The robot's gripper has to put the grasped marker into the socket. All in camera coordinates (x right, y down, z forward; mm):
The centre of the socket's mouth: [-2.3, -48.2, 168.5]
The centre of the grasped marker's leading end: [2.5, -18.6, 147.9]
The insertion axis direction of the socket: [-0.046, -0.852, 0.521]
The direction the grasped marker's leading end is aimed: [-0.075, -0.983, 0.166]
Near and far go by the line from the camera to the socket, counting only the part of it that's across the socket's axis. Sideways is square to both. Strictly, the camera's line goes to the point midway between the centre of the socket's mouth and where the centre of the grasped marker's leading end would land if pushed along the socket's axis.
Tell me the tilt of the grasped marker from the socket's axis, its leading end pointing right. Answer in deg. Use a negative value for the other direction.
-1
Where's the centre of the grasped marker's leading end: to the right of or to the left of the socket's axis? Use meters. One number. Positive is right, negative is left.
0.003
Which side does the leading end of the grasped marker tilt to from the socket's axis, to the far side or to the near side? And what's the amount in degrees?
Near side, 22°
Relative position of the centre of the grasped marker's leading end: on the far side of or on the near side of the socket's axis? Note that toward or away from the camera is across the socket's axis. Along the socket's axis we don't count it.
Near side
